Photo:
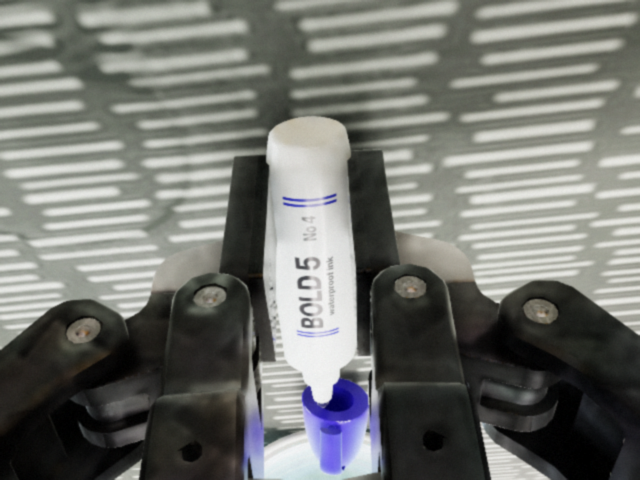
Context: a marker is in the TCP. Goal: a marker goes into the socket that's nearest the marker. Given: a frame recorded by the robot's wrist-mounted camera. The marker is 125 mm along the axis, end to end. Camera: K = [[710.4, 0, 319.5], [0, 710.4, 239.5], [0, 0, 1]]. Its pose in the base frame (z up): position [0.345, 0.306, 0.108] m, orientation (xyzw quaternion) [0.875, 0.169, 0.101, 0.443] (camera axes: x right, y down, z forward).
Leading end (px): (323, 406)
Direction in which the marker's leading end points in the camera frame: [0.03, 0.61, 0.79]
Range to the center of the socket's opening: 24.2 cm
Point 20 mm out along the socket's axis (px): (335, 370)
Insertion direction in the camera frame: [0.02, 0.63, 0.78]
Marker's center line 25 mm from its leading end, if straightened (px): (321, 369)
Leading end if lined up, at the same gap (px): (335, 398)
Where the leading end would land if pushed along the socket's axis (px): (323, 407)

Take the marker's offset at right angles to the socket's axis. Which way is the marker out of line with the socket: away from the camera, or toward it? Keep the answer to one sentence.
It is out of line toward the camera.

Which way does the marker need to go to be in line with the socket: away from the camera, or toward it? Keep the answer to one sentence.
It needs to go away from the camera.

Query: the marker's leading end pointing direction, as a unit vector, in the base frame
[0.41, -0.91, 0.02]

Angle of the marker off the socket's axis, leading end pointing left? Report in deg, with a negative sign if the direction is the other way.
-1

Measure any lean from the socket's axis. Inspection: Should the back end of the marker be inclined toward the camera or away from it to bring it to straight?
The back end should be inclined 2° away from the camera.

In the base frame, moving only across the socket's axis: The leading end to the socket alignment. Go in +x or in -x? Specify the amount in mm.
4 mm +x

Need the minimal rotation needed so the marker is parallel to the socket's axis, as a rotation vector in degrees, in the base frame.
[-1, -1, -1]

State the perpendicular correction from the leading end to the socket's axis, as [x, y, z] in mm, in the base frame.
[3.8, 1.5, -2.9]
